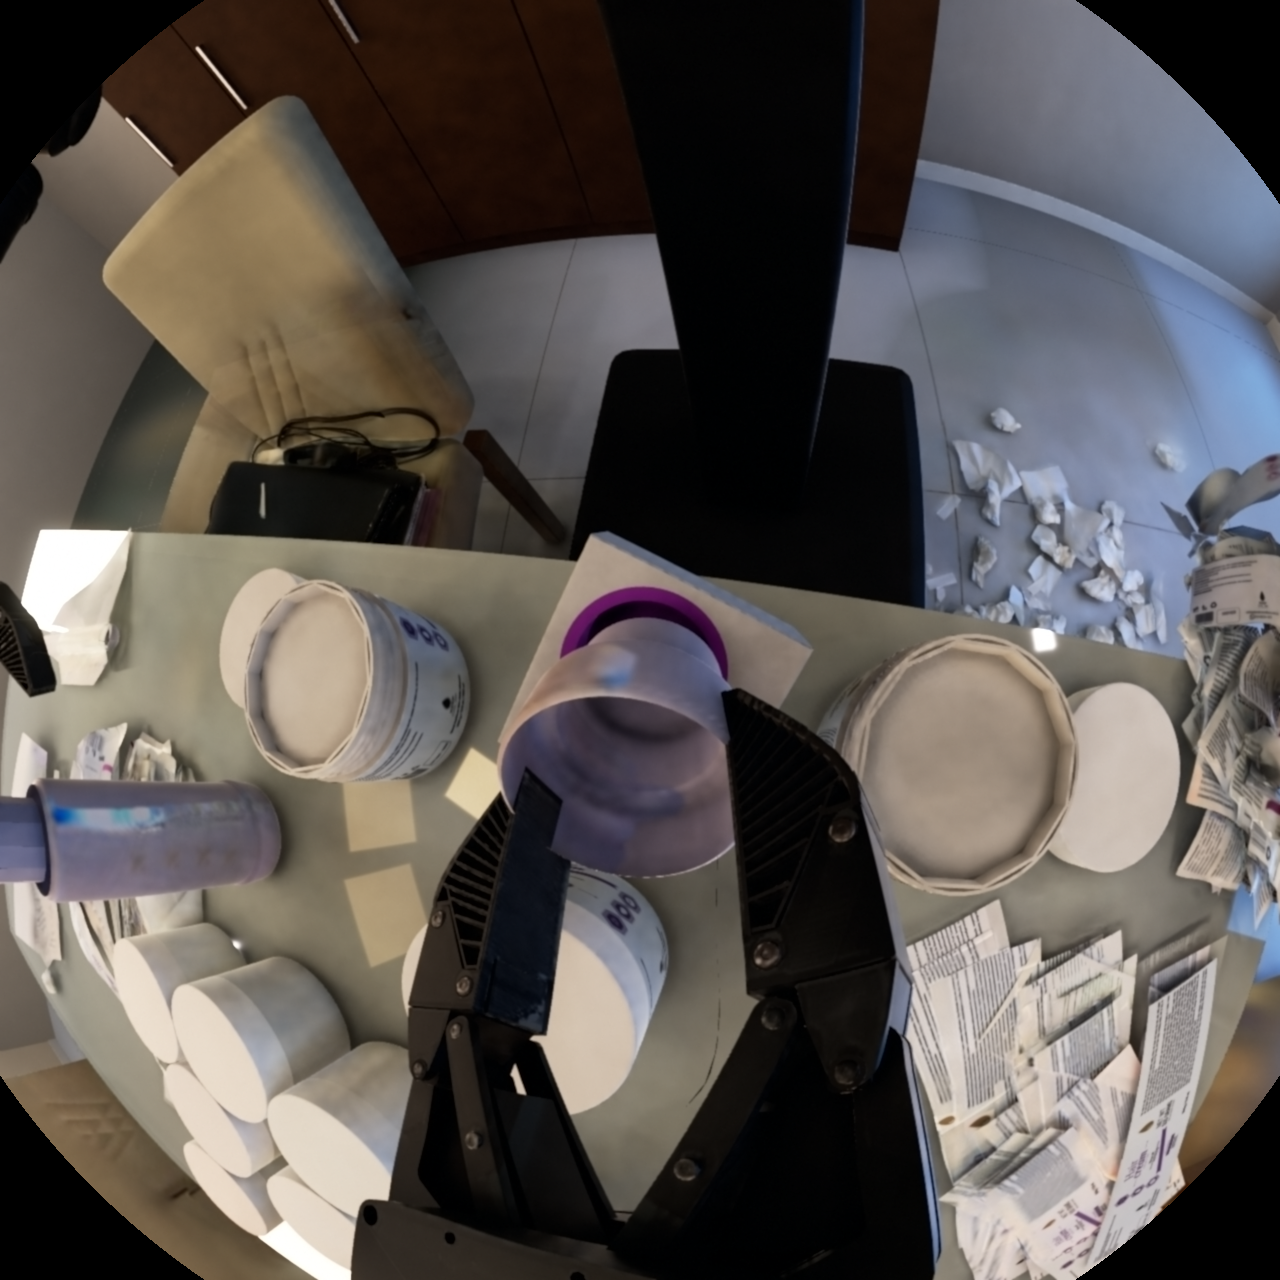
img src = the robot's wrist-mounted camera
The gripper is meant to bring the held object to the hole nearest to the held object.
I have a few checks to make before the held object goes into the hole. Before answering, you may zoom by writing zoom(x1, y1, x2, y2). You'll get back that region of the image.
zoom(550, 560, 890, 900)
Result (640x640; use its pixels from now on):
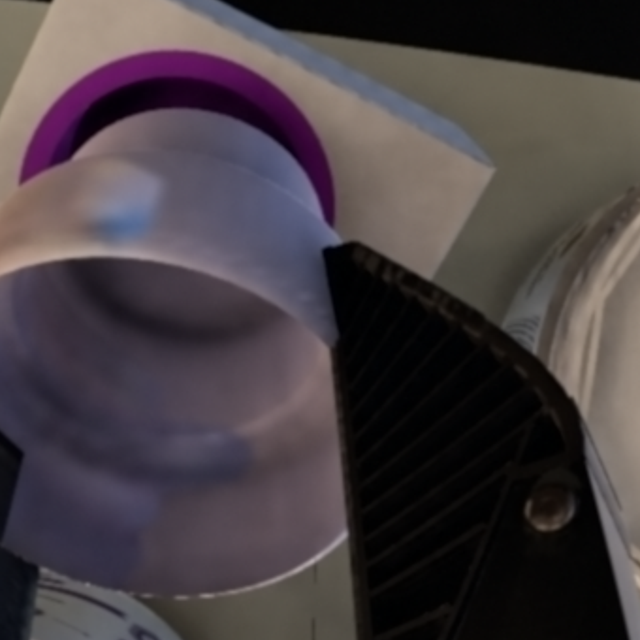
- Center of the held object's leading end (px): (188, 224)
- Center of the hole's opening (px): (174, 209)
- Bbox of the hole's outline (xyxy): [43, 76, 308, 333]
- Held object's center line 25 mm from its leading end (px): (168, 310)
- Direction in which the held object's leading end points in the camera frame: [0.14, -0.46, 0.88]
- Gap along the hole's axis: 5.3 mm
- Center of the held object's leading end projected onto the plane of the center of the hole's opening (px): (191, 215)
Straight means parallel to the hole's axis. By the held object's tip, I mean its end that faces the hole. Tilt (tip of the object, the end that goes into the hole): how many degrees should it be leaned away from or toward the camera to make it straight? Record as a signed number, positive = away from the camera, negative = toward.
15.0°
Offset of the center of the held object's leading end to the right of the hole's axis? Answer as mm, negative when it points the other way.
3.1
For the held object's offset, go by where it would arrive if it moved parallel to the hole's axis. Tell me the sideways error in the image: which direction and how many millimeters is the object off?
Right, 3.1 mm
